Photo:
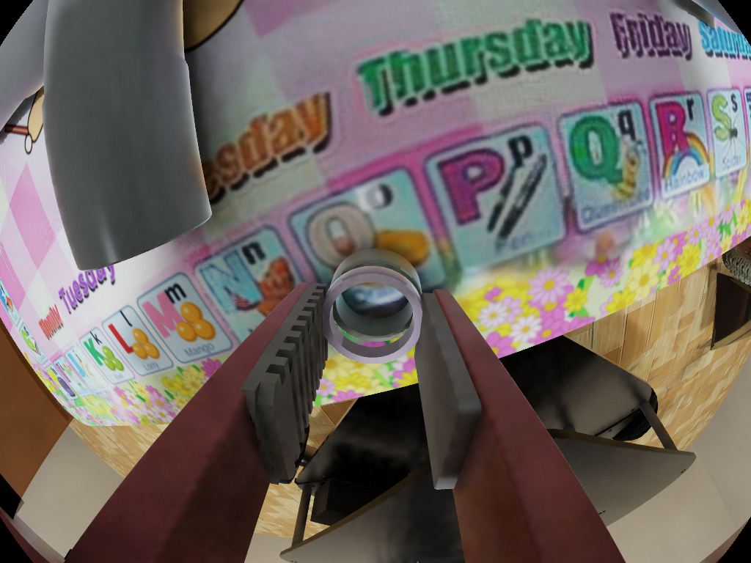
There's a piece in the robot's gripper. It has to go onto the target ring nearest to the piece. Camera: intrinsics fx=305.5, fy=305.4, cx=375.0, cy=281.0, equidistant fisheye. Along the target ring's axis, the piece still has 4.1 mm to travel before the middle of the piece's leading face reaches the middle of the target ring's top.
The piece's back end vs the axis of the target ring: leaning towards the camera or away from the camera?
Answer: towards

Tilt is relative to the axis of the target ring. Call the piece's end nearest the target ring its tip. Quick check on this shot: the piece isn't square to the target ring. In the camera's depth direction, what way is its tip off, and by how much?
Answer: Away from the camera, 7°

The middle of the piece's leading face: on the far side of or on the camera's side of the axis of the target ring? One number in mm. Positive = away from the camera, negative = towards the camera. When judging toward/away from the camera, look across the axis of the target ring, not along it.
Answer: 0

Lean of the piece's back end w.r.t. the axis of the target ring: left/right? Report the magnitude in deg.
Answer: 0°
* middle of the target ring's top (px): (374, 305)
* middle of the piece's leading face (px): (372, 312)
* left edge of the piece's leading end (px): (323, 308)
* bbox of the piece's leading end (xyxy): [323, 265, 422, 354]
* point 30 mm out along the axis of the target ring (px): (367, 395)
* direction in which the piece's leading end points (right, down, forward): [0.03, -0.35, 0.94]
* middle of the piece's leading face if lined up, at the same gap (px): (374, 314)
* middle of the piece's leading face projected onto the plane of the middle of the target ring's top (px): (373, 303)
